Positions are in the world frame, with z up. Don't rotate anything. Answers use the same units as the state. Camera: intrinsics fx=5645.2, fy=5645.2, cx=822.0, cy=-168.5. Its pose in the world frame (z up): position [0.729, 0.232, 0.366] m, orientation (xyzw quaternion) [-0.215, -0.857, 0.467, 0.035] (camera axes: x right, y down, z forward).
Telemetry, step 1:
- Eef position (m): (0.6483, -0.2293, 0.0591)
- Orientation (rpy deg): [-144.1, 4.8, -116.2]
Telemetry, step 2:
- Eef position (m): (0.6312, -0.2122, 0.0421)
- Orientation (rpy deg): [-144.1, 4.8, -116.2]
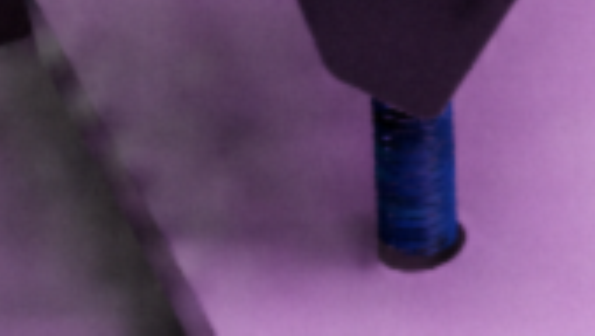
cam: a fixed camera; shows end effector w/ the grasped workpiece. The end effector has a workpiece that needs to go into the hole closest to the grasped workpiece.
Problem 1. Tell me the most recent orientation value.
[-144.1, 4.8, -116.2]
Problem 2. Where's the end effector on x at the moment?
0.6312
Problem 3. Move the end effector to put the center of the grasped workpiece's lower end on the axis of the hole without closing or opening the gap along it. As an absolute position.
(0.6311, -0.2120, 0.0421)
